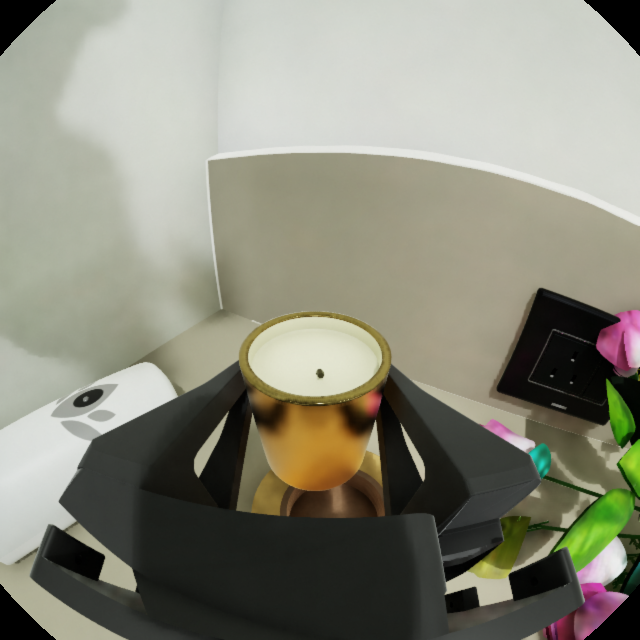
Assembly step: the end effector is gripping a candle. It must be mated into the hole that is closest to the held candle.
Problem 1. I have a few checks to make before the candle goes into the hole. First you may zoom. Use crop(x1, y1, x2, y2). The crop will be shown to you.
crop(180, 290, 510, 620)
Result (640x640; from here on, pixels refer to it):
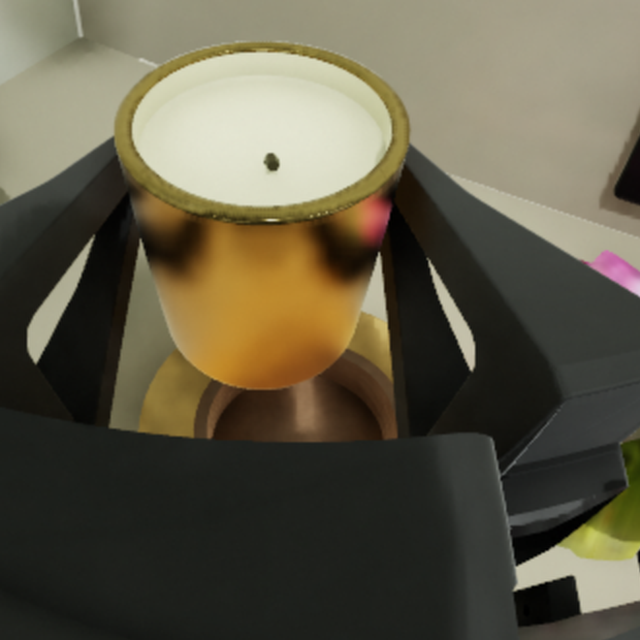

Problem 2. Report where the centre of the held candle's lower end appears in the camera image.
[261, 311]

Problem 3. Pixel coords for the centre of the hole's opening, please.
[302, 427]

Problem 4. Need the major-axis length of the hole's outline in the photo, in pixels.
190 px

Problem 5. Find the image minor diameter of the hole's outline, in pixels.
165 px

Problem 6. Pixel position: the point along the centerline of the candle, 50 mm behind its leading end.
[262, 164]

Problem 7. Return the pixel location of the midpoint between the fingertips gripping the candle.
[262, 152]

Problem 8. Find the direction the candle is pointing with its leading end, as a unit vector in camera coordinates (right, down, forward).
[-0.01, 0.86, 0.51]

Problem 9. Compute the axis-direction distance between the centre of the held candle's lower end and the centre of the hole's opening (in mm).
27.4 mm

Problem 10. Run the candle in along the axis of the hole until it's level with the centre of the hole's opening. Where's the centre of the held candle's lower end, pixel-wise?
[260, 360]

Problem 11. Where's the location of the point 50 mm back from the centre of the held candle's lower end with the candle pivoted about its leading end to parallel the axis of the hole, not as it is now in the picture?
[265, 167]

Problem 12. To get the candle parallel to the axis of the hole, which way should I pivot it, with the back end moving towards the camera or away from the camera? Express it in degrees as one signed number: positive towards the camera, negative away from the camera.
+1

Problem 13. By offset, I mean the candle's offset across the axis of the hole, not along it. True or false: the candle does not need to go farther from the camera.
True

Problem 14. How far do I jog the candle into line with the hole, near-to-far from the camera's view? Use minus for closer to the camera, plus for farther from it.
-20.4 mm
